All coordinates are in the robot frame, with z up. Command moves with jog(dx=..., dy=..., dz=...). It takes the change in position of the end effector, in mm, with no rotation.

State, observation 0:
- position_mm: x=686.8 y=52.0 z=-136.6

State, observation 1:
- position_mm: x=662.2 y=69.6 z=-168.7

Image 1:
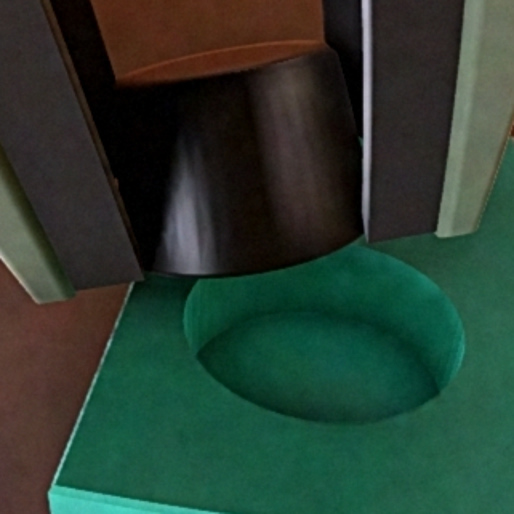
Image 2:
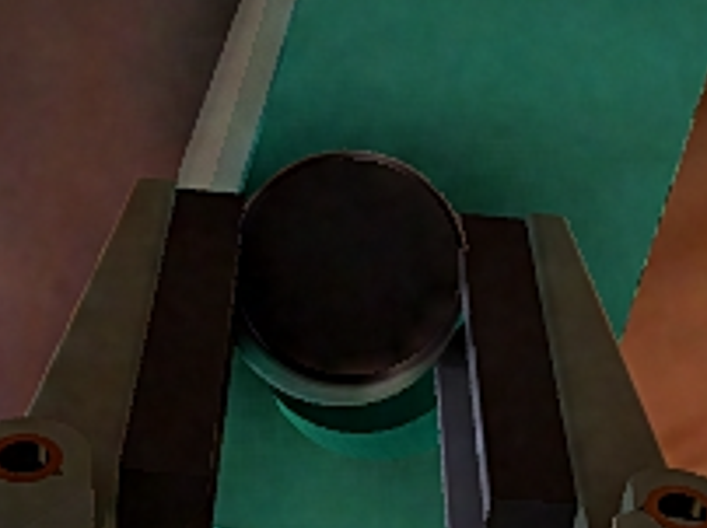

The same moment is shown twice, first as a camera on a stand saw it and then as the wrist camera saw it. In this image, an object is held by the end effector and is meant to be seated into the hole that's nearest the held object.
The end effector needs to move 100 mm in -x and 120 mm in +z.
jog(dx=-100.0, dy=0.0, dz=120.0)
